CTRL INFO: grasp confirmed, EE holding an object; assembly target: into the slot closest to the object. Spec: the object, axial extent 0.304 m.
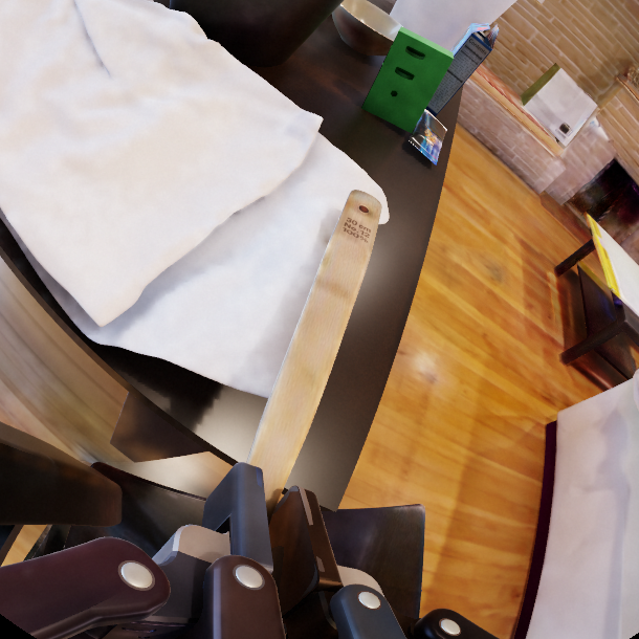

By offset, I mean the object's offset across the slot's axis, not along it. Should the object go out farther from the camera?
No
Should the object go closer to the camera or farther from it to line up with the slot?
Closer
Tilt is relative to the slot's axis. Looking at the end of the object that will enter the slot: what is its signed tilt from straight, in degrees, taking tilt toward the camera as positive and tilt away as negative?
-8°
